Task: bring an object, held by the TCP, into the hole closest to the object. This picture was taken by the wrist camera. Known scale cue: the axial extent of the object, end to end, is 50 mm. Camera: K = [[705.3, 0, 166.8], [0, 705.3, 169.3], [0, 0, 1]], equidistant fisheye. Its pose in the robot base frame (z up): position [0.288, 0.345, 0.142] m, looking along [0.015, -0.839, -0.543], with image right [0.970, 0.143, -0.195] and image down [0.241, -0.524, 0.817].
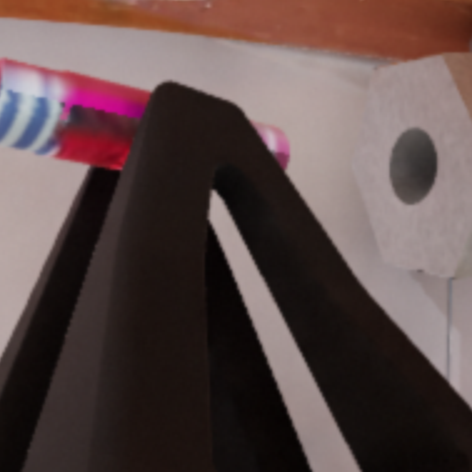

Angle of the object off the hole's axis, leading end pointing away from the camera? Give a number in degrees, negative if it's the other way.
+18

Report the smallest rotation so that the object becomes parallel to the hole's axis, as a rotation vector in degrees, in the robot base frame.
[9, 2, 20]

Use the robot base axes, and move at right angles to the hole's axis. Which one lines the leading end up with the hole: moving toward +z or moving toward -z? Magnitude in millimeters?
+z, 2.9 mm

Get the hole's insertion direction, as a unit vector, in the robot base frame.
[0.92, -0.06, -0.40]

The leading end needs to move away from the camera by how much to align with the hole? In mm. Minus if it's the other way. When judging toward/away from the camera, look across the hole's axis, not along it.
-0.5

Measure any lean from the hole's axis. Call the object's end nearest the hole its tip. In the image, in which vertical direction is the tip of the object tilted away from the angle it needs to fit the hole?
Down

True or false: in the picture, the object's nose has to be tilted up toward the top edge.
True

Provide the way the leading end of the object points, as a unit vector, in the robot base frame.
[0.84, -0.43, -0.33]

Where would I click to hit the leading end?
(265, 159)

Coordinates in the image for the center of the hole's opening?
(412, 166)

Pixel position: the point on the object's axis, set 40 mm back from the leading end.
(50, 112)

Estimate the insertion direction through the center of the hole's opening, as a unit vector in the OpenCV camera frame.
[0.96, -0.07, 0.28]

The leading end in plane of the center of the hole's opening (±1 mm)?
No

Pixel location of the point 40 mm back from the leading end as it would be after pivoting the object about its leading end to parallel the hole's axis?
(27, 177)

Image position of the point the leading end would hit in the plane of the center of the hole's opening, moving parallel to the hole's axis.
(409, 148)
